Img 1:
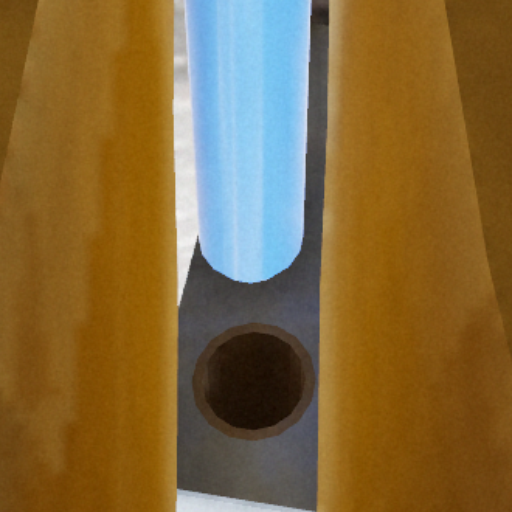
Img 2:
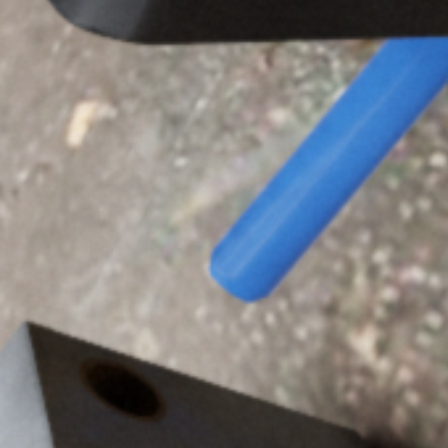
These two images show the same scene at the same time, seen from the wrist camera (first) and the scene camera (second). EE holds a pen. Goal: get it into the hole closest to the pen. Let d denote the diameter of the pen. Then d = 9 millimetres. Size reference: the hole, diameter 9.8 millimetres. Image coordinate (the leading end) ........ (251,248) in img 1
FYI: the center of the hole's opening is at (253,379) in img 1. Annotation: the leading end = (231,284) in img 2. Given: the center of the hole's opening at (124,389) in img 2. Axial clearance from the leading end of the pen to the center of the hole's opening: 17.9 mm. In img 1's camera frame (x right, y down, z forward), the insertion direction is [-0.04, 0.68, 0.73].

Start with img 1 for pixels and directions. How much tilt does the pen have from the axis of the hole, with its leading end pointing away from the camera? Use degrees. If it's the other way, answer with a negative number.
-4

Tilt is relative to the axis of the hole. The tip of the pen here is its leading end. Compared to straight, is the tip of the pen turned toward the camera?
Yes

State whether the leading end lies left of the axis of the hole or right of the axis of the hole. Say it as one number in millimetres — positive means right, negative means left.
0.1

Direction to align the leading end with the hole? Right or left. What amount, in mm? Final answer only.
Left, 0.1 mm

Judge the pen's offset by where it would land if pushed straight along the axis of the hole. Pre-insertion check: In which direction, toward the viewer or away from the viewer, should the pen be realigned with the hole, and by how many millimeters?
Toward the viewer, 4.0 mm

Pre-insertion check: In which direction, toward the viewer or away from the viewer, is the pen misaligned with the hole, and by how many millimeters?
Away from the viewer, 4.0 mm

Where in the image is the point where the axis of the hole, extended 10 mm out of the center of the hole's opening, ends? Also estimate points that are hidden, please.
(252,331)

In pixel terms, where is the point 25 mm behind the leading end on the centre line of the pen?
(248,60)

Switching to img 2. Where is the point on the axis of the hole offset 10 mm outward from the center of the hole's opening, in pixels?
(170,327)

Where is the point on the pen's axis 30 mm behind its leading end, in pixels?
(384,101)

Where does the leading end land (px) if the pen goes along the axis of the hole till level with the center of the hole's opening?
(150,394)

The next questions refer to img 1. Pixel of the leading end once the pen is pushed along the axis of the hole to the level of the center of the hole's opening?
(254,341)

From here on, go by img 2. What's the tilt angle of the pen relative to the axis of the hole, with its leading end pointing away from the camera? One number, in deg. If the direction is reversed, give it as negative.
-2

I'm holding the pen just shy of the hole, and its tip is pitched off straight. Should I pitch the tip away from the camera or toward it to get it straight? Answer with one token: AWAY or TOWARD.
AWAY

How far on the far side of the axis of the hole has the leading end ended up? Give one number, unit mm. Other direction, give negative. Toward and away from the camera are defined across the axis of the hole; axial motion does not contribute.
2.7
